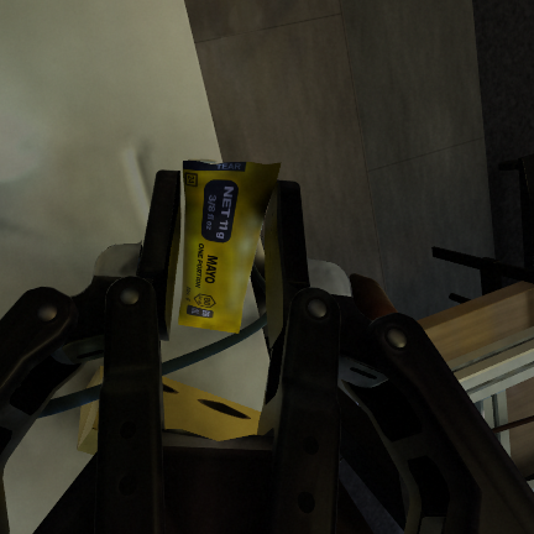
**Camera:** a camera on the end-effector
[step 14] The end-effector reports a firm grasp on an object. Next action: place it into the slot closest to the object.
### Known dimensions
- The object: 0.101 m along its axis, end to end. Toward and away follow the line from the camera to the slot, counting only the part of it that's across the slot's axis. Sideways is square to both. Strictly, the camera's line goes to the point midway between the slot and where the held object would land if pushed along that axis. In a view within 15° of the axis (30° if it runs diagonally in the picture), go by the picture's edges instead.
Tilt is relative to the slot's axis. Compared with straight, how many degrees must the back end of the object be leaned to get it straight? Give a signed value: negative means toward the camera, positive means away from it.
+19°
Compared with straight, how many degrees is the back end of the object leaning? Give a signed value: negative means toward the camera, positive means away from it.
-19°
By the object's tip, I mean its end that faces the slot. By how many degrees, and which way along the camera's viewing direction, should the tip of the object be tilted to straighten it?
19° toward the camera
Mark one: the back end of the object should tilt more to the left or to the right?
right
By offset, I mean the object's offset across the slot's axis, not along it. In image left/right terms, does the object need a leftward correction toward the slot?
Yes
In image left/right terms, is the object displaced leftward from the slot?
No
